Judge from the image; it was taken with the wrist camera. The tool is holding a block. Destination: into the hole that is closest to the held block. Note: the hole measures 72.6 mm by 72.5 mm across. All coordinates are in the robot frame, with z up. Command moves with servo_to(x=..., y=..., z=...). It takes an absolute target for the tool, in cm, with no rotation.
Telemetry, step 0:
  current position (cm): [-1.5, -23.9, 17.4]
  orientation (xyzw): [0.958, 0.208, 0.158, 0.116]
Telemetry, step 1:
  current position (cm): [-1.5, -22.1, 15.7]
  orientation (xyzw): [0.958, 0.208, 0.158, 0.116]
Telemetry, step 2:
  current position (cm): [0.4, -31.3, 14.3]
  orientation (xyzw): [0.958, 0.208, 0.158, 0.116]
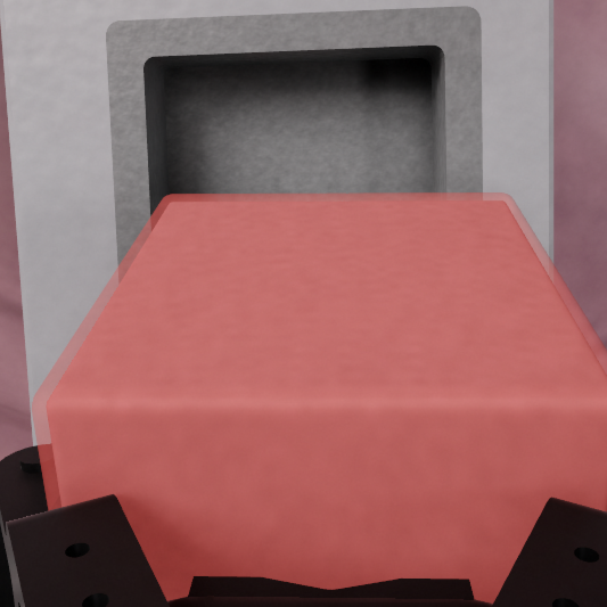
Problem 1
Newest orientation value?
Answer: [0.958, 0.208, 0.158, 0.116]

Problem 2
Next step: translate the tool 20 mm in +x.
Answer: servo_to(x=2.4, y=-31.3, z=14.3)
